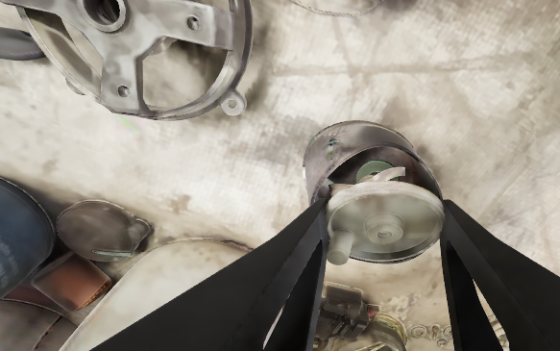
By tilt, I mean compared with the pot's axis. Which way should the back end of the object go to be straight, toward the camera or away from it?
Toward the camera, by 18°.
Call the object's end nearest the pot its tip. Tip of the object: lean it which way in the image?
Left
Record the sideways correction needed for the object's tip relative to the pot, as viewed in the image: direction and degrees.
Left, 2°
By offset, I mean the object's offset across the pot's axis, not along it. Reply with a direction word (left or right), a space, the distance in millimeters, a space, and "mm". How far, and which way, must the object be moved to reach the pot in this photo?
left 1.5 mm
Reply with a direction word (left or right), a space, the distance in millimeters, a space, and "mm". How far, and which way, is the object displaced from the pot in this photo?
right 1.5 mm
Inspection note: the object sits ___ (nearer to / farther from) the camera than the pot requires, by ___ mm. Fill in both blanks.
Nearer to, 23.8 mm
